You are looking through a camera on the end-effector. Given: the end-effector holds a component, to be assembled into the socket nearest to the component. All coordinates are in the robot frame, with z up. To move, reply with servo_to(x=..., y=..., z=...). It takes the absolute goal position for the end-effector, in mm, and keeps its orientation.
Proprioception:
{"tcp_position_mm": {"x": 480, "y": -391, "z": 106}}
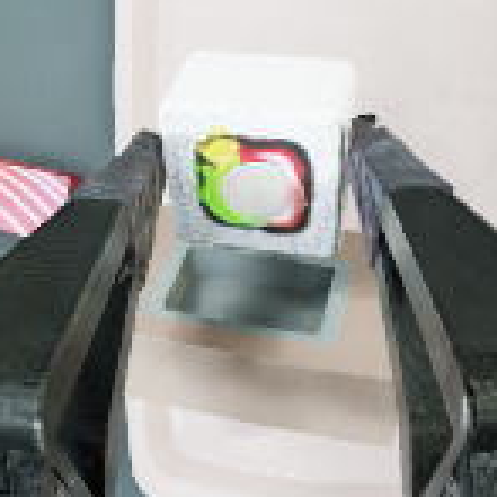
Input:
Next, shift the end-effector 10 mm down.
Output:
servo_to(x=480, y=-391, z=96)
